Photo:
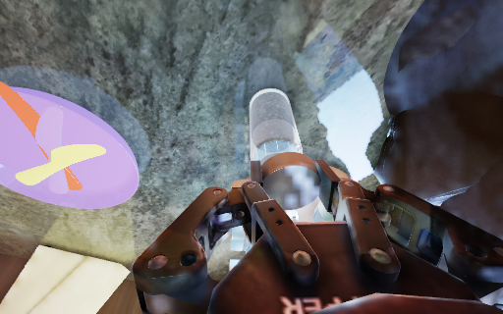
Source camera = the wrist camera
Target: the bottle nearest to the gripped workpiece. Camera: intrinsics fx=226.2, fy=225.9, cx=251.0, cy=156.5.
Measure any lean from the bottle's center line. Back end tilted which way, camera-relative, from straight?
Toward the camera.
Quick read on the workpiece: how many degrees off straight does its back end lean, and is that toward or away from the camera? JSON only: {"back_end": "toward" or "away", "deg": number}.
{"back_end": "toward", "deg": 7}
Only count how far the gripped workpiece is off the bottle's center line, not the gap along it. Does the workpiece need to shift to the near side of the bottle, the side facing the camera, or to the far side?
far
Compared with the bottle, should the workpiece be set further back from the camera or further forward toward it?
Further back
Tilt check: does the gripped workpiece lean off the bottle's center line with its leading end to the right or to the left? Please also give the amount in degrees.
left, 2°
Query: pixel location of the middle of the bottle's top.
(278, 168)
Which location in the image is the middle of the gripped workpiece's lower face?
(287, 174)
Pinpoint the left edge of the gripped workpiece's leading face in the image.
(258, 179)
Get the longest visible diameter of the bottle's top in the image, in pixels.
48 px
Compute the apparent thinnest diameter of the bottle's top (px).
32 px
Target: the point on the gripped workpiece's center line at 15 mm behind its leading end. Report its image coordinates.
(290, 189)
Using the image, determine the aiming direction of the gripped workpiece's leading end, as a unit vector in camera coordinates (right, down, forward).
[-0.02, -0.61, 0.79]
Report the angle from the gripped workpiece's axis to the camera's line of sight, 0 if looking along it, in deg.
43°
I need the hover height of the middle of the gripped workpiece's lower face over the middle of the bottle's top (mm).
9.2 mm
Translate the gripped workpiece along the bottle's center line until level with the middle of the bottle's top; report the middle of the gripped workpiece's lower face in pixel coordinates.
(285, 165)
